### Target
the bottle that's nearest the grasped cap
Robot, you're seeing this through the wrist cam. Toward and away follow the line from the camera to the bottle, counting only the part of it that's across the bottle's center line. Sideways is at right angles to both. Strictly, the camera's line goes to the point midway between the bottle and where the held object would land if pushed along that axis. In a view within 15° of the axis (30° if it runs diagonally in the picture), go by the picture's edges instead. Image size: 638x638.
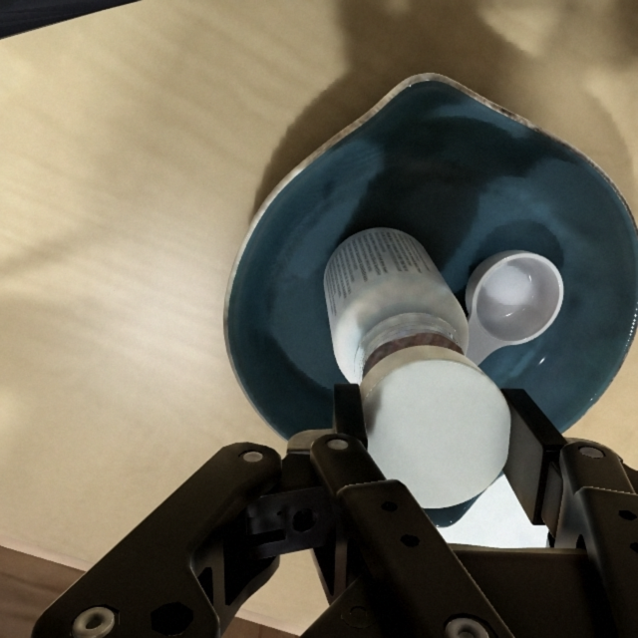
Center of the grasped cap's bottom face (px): (423, 415)
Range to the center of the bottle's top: 19.0 cm
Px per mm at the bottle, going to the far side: 2.5
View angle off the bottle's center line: 36.1°
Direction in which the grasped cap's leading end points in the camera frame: [0.02, -0.15, 0.99]
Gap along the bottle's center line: 17.1 mm
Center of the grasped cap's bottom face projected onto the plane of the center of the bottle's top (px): (412, 384)
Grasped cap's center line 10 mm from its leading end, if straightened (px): (431, 436)
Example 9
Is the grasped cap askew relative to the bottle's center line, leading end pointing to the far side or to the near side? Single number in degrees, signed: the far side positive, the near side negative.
18.9
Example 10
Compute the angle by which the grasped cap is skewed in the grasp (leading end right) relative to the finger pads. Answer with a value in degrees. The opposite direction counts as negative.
0.4
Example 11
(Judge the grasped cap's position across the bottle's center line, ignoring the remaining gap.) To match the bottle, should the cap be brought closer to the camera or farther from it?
Closer
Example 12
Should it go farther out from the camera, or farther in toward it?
Farther in toward the camera, 0.6 mm.
